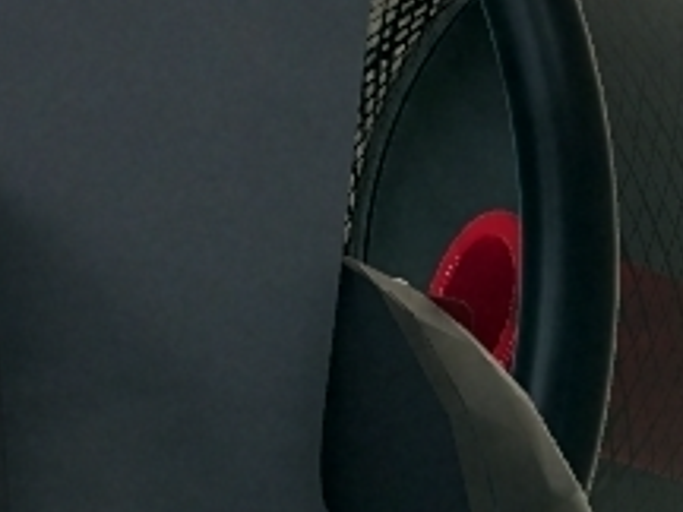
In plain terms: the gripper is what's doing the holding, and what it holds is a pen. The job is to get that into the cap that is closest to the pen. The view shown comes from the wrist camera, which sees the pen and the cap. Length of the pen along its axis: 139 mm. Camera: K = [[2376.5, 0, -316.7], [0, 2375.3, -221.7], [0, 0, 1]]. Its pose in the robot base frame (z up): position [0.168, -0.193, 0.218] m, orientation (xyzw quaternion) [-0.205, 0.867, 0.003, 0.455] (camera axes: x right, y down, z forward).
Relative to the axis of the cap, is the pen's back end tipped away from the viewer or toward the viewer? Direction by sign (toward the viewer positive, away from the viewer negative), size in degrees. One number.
18

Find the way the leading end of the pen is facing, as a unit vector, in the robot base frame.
[-0.20, -0.05, -0.98]

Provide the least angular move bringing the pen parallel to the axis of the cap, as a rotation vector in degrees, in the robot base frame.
[3, 20, -2]

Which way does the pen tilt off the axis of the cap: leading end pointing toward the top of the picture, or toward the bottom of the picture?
Up

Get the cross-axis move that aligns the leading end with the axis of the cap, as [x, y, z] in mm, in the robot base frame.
[6.3, 0.9, -3.9]

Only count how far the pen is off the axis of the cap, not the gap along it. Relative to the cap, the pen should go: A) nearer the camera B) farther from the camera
B
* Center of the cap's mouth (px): (470, 307)
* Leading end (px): (466, 323)
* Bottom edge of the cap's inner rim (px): (447, 380)
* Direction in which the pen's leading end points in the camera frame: [0.89, 0.20, 0.40]
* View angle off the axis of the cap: 64 deg
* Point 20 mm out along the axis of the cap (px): (248, 227)
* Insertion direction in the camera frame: [0.94, 0.34, 0.08]
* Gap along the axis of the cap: 3.5 mm
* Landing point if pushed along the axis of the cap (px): (506, 337)
